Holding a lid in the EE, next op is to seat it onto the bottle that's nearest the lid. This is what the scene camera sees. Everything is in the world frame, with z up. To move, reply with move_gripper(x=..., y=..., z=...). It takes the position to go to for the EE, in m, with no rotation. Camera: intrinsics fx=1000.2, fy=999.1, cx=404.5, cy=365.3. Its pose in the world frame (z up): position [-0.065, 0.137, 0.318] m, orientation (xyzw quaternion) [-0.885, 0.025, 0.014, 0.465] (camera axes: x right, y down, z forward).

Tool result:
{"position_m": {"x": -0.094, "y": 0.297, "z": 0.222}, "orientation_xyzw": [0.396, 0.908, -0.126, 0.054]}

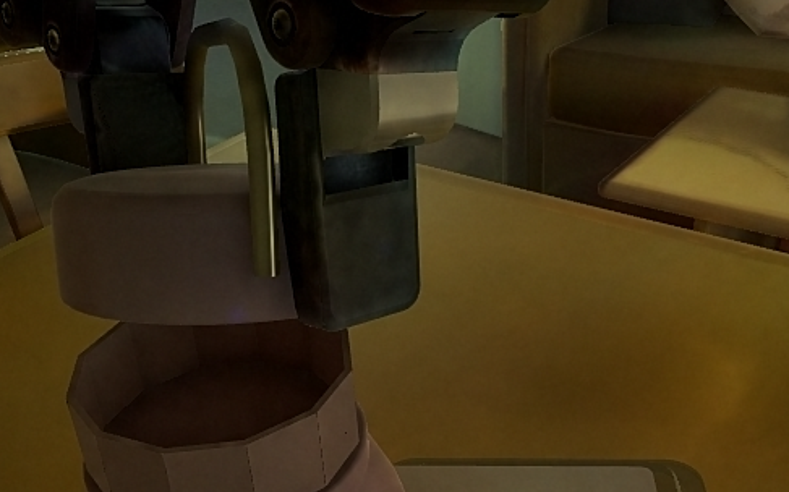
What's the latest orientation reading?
[0.396, 0.908, -0.126, 0.054]
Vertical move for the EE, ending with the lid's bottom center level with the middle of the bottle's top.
move_gripper(x=-0.094, y=0.297, z=0.208)
